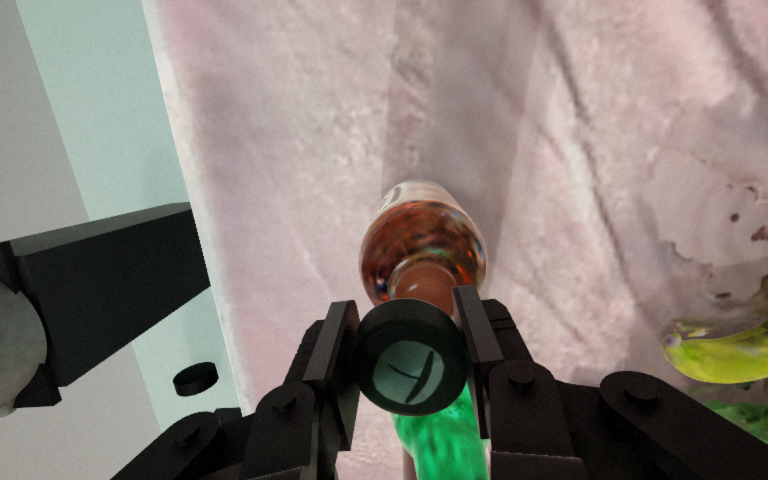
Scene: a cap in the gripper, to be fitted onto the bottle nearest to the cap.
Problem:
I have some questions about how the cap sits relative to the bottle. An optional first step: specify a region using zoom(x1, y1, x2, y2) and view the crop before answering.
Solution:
zoom(280, 210, 480, 410)
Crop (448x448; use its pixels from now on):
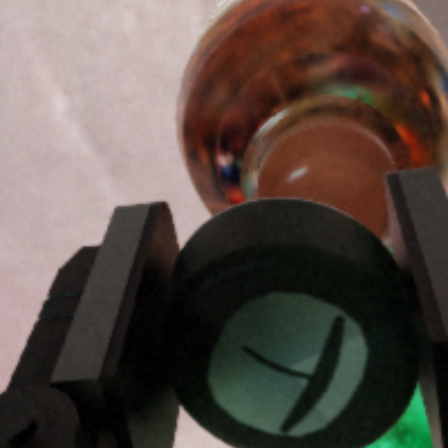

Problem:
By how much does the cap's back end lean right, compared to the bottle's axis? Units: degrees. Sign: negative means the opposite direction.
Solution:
-1

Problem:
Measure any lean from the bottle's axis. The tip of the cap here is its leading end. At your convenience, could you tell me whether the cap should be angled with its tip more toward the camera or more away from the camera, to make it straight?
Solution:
Away

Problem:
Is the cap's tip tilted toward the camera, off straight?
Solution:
Yes.

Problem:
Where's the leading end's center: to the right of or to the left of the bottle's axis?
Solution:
left

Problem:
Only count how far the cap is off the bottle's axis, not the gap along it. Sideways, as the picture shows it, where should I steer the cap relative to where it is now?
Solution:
Further right

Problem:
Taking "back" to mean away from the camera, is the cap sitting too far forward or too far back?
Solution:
too far forward

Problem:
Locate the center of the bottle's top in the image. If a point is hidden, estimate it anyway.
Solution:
(329, 208)

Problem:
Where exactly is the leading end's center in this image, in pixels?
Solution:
(286, 292)

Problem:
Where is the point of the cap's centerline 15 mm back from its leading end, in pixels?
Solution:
(285, 362)

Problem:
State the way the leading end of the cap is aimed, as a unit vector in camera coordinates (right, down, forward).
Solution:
[0.07, -0.29, 0.95]

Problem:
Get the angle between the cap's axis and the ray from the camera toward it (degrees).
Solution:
32 degrees

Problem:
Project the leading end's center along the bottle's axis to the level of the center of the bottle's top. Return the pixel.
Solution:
(285, 191)

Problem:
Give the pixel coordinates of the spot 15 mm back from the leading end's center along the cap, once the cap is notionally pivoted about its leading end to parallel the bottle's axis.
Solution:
(287, 355)
